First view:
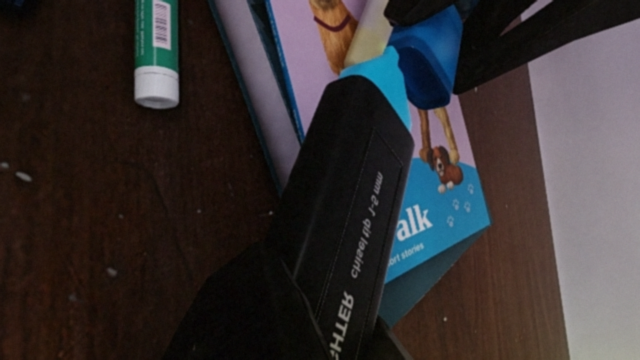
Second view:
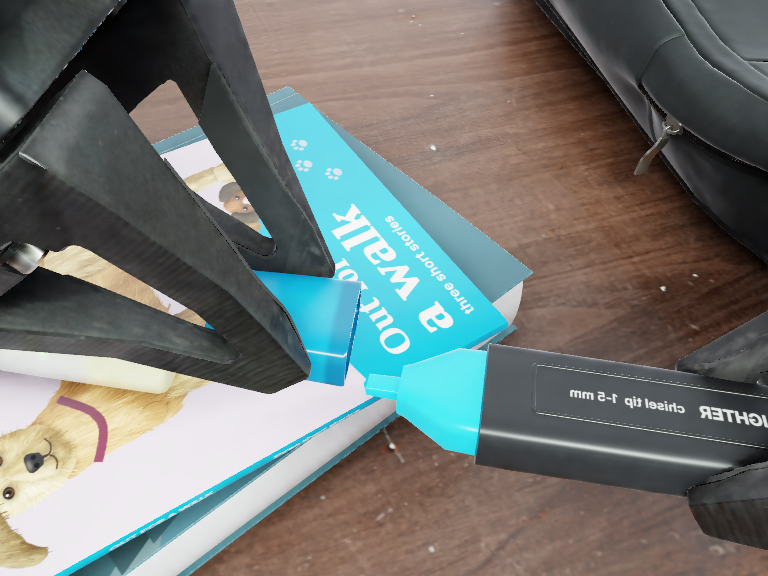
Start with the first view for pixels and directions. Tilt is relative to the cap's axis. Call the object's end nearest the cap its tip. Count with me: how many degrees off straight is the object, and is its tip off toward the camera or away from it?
6 degrees, away from the camera.

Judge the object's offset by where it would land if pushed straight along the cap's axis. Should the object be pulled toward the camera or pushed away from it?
pushed

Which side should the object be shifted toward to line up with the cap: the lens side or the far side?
the far side

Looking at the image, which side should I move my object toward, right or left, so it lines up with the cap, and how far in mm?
Right, 9.1 mm
